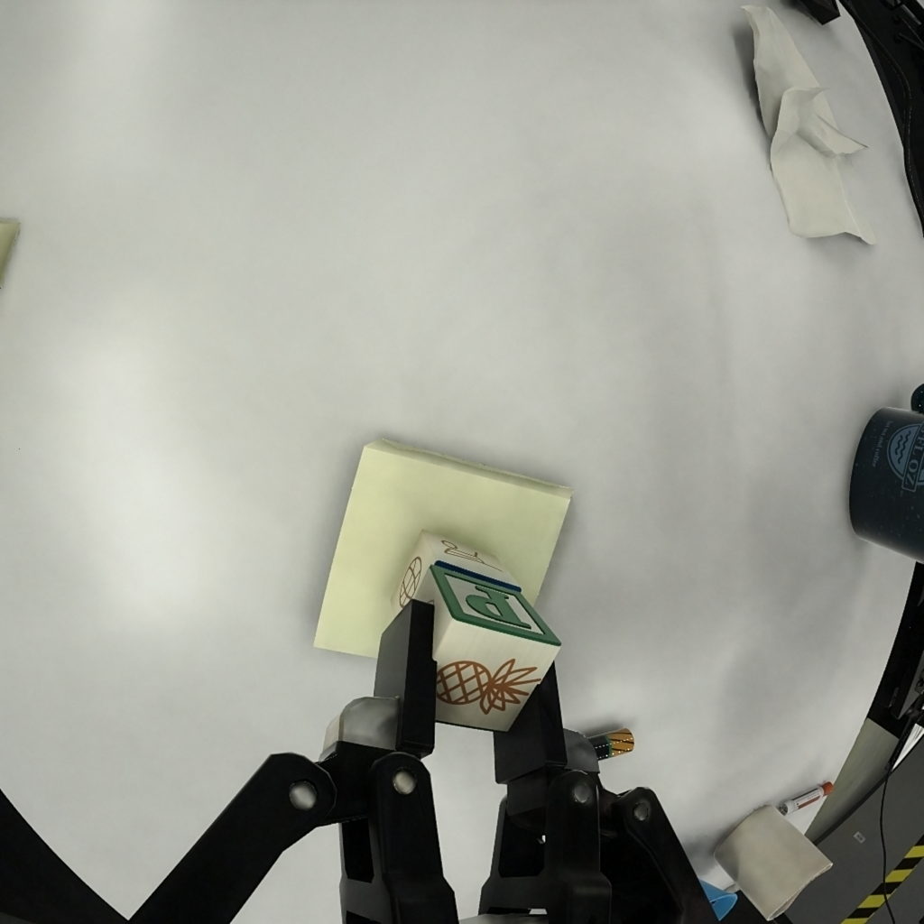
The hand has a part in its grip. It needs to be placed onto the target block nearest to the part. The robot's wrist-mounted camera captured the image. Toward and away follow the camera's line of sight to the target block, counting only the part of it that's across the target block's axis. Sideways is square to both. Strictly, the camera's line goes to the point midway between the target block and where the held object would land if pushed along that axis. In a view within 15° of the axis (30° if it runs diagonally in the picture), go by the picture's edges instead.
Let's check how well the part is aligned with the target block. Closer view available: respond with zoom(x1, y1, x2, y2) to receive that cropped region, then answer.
zoom(360, 490, 610, 740)
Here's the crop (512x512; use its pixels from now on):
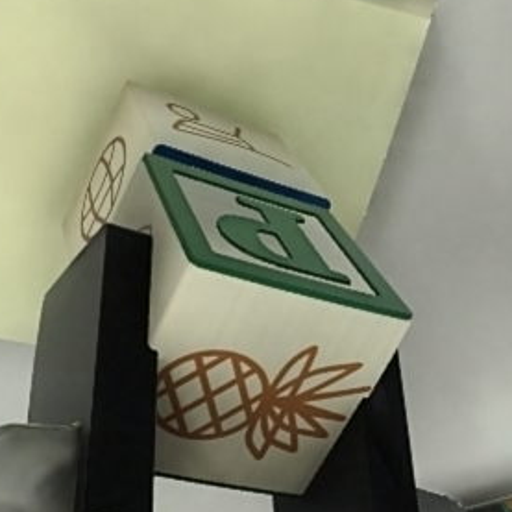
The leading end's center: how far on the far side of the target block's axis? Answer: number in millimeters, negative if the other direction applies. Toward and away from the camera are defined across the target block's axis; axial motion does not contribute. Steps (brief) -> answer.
Leading end at x=196, y=270, target block at x=207, y=259
Gap along the axis ≈ 6.4 mm
Pushed straight on, it lands at x=186, y=249
Its miss has a component of 17.4 px closer to the camera
Scale that way ≈ 5.7 px/mm
Offset = 17.4 / 5.7 = 3.1 mm
Final answer: -3.1
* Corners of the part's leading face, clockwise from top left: x=142, y=149, x=329, y=209, x=243, y=373, x=60, y=327
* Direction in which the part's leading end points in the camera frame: [-0.24, -0.19, 0.95]
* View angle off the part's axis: 33°
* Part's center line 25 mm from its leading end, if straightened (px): x=242, y=372
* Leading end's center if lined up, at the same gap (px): x=218, y=280
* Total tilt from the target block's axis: 1°
